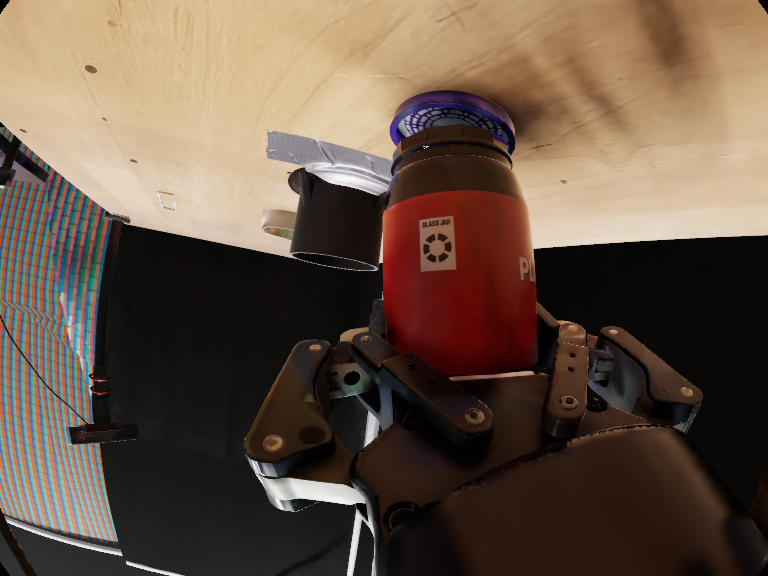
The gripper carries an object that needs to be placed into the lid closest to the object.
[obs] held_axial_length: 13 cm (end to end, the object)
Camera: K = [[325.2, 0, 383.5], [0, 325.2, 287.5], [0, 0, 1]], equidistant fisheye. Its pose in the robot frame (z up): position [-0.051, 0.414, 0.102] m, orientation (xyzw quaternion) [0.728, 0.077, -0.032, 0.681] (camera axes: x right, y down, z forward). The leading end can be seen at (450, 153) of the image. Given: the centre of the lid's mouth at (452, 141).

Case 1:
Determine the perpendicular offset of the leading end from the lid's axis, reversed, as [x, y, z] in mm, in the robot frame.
[0.2, 0.8, 0.0]
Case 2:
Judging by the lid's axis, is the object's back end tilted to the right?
Yes
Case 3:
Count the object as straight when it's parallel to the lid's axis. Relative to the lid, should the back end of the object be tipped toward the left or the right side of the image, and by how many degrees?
Toward the left side, 10 degrees
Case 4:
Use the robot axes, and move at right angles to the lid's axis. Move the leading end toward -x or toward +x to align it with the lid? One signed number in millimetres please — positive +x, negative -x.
0
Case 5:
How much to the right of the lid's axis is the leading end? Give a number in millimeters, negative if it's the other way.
0
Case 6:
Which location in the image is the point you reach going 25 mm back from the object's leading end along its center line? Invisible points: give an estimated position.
(454, 197)
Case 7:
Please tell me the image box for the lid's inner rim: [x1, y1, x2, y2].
[396, 107, 508, 166]
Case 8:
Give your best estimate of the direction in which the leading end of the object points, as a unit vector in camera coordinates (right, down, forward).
[-0.02, -1.00, 0.09]
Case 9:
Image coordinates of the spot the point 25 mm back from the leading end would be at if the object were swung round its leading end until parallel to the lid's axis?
(445, 197)
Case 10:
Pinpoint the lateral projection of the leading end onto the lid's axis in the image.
(451, 153)
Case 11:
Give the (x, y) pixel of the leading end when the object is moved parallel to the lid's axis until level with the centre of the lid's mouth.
(451, 141)
